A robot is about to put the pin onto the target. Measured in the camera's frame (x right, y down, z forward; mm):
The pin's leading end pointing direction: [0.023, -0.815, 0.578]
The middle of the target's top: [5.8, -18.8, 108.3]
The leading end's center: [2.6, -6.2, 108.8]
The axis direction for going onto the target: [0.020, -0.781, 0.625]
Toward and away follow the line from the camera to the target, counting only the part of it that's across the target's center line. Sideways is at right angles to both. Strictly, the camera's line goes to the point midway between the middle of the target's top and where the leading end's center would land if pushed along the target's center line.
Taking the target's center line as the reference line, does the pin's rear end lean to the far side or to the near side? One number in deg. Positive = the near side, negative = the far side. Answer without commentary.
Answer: -3.3

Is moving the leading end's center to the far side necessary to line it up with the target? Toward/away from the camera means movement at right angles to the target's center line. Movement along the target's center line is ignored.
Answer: no

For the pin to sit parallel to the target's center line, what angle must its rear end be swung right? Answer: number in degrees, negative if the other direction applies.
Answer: 0.3

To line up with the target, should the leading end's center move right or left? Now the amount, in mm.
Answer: right, 3.2 mm
